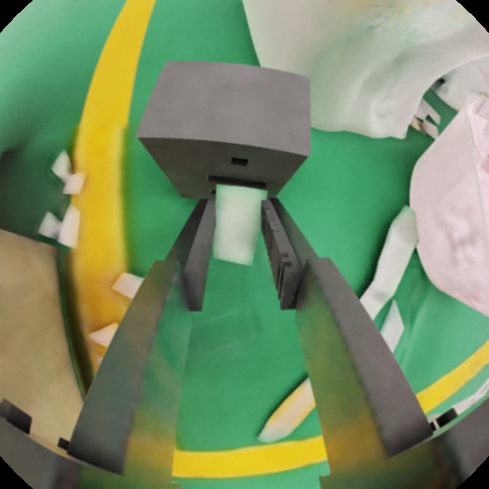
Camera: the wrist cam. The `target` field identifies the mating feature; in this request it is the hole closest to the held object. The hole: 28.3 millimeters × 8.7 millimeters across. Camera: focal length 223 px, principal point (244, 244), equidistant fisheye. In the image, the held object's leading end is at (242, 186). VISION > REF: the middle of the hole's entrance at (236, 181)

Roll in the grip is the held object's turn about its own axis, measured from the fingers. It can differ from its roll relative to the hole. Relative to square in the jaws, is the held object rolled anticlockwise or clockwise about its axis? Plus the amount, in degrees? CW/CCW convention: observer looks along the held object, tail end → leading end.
anticlockwise, 7 degrees
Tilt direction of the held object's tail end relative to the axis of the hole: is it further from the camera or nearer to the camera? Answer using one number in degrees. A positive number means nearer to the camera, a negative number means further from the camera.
-12
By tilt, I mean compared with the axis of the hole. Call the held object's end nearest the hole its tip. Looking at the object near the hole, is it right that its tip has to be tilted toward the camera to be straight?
No
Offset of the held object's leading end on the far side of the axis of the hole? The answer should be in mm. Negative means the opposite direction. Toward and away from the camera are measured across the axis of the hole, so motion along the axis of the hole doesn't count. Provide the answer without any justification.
-4.8
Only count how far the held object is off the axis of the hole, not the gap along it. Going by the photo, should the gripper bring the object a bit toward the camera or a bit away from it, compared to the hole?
A bit away from the camera, 4.8 mm.
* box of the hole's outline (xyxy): [206, 175, 267, 188]
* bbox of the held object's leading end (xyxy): [216, 183, 267, 190]
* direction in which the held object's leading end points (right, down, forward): [0.14, -0.98, -0.15]
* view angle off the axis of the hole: 71 degrees
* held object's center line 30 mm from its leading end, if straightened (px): (233, 254)
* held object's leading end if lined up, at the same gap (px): (235, 189)
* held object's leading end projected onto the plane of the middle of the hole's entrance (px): (243, 179)
